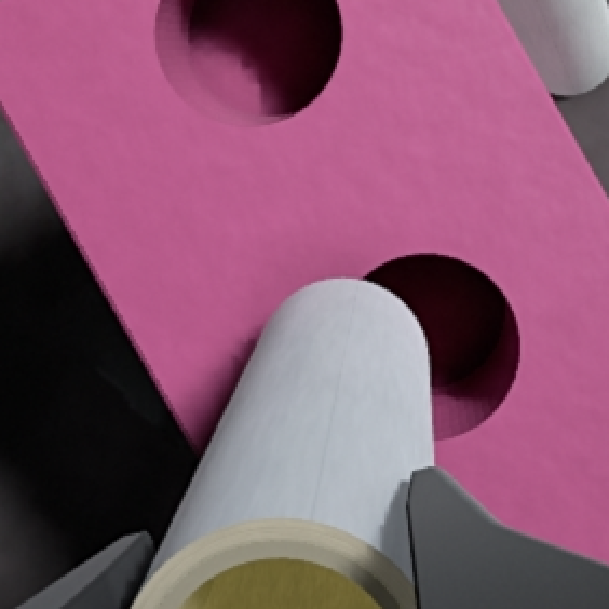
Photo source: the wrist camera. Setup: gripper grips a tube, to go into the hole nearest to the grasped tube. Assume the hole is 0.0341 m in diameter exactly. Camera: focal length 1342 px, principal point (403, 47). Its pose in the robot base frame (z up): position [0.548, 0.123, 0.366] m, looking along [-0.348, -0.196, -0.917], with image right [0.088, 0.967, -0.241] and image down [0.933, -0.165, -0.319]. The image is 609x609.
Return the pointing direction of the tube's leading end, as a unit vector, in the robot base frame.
[-0.36, -0.19, -0.91]

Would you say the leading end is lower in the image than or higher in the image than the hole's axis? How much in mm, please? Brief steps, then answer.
Leading end at (342, 363), hole at (426, 347)
Gap along the axis ≈ 15.7 mm
Pushed straight in, it lands at (347, 343)
Its miss has a component of 4.1 px up in the image
Scale that way ≈ 5.53 px/mm
Offset = 4.1 / 5.53 = 0.7 mm
So: 0.7 mm higher

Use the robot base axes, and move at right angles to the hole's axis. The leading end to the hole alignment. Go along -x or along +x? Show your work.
Move right ≈ 14.3 mm, along [0.09, 0.97, -0.24]
Move down in the image ≈ 0.7 mm, along [0.93, -0.17, -0.32]
x: 14.3 × 0.09 + 0.7 × 0.93 = 1.9 mm
So: +x

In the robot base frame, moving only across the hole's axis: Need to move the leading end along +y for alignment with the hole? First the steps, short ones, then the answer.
Move right ≈ 14.3 mm, along [0.09, 0.97, -0.24]
Move down in the image ≈ 0.7 mm, along [0.93, -0.17, -0.32]
y: 14.3 × 0.97 + 0.7 × -0.17 = 13.8 mm
So: yes

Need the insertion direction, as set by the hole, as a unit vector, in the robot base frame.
[-0.35, -0.19, -0.92]

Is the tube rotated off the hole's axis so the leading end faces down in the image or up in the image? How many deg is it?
1° up

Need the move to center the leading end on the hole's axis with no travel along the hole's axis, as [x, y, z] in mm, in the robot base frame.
[2.0, 13.7, -3.6]
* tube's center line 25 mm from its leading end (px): (334, 405)
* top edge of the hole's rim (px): (426, 252)
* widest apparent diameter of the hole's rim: 189 px
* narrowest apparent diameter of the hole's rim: 187 px
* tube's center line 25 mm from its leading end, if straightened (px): (334, 403)
